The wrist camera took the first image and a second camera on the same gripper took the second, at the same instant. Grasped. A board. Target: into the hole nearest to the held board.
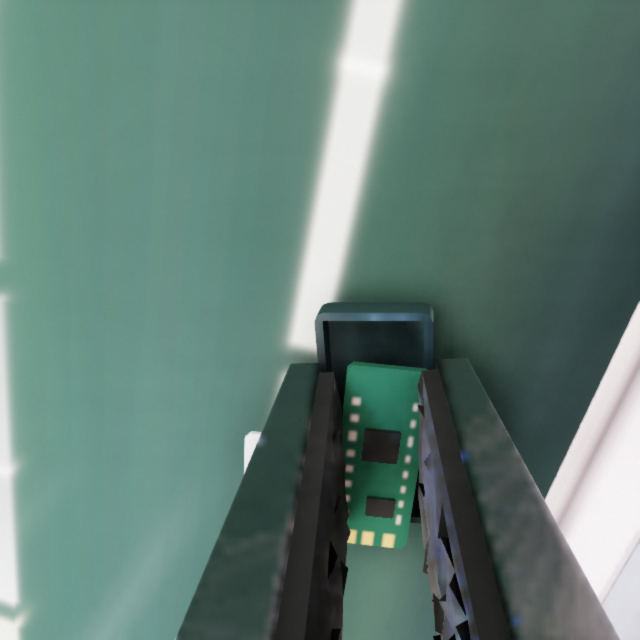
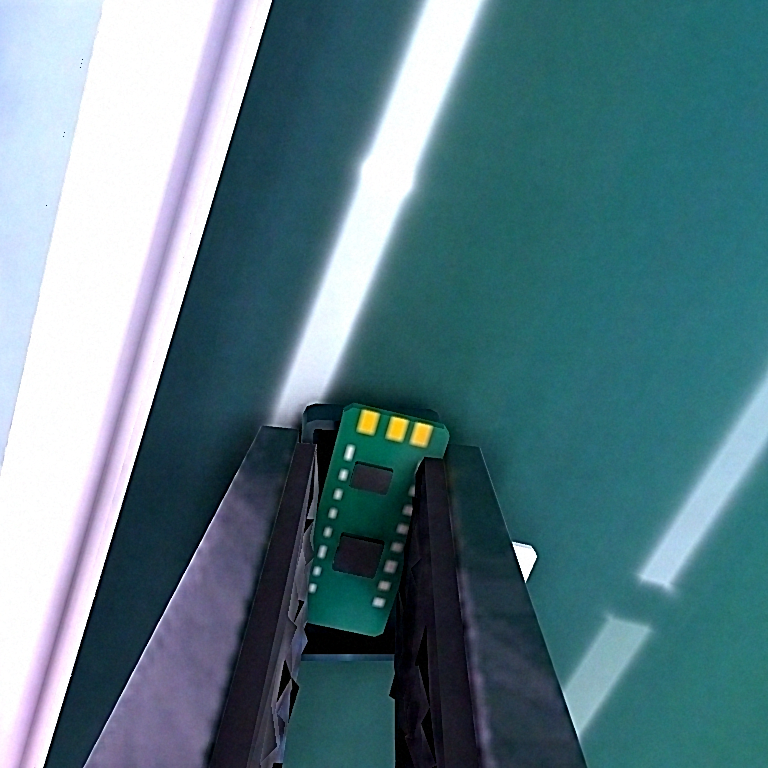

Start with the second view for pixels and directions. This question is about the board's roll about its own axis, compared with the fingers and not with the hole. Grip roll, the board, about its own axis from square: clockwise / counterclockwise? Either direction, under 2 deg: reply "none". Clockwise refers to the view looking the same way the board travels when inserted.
clockwise
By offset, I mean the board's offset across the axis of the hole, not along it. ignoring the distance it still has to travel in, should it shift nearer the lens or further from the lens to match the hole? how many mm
further from the lens, 4 mm
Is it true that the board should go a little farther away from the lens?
Yes
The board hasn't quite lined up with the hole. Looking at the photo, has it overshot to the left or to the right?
It has overshot to the right.
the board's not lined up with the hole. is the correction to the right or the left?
to the left
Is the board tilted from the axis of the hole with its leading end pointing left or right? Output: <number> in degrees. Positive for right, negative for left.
+8
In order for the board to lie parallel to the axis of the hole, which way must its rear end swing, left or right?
right
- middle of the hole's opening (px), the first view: [377, 424]
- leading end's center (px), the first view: [378, 457]
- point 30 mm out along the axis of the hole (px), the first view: [338, 611]
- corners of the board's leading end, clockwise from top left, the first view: [347, 360], [433, 368], [405, 543], [330, 535]
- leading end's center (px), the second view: [365, 524]
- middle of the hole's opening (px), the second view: [361, 550]
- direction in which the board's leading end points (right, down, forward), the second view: [0.02, -0.42, 0.91]
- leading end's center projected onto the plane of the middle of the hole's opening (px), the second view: [364, 517]
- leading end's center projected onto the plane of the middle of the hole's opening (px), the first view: [379, 452]
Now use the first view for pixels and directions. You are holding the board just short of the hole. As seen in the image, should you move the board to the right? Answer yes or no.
No
